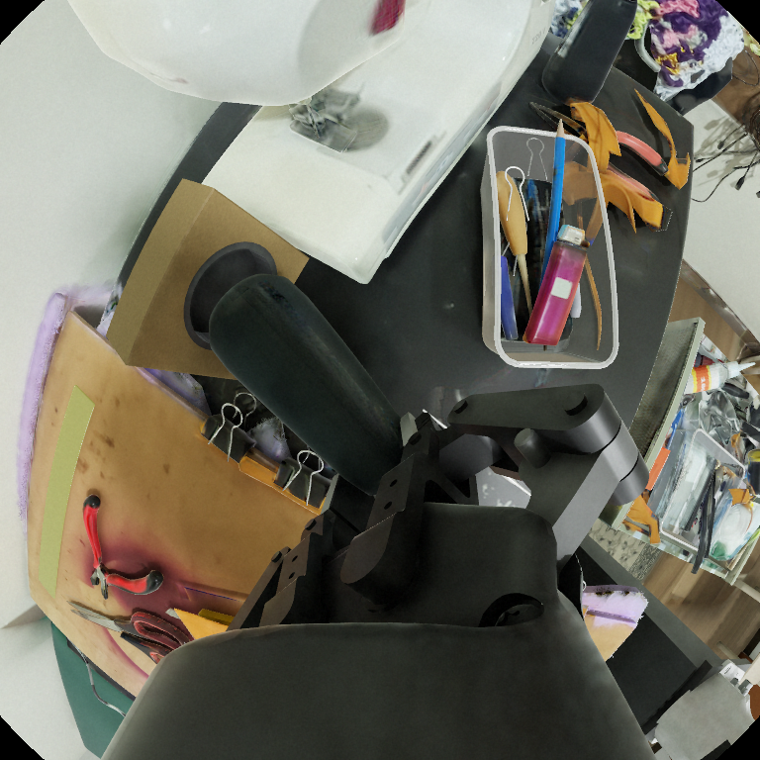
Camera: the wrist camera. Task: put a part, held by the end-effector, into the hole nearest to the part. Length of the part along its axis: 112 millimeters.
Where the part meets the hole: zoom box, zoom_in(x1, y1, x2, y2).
zoom_in(130, 150, 490, 510)
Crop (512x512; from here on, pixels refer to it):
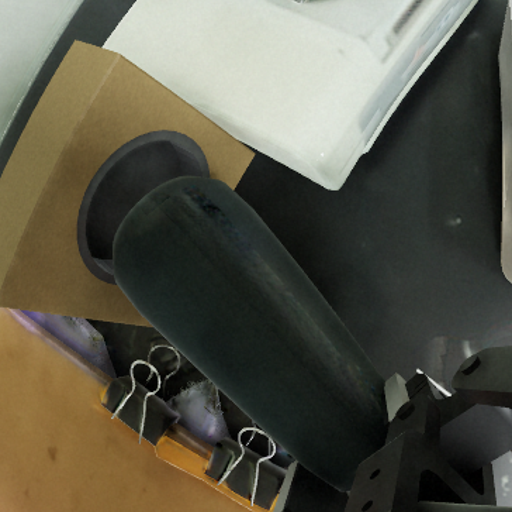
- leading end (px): [158, 219]
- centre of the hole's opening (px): [148, 211]
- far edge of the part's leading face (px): [181, 230]
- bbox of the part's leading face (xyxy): [110, 173, 204, 262]
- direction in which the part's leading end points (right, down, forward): [-0.69, -0.72, 0.05]
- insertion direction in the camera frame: [-0.80, -0.51, 0.32]
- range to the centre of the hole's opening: 18.4 cm
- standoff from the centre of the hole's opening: 7 mm
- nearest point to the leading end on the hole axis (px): [159, 218]
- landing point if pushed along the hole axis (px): [147, 211]

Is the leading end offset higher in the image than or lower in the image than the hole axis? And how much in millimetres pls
0 mm

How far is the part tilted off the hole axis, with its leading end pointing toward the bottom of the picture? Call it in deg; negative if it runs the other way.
-13

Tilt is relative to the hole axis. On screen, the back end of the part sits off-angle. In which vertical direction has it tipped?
Down

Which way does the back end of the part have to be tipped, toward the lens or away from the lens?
Toward the lens

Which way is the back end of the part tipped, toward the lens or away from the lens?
Away from the lens

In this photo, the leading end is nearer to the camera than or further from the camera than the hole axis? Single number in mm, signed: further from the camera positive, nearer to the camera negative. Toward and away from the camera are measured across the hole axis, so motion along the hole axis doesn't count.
0

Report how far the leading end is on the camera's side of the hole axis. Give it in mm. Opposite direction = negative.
0
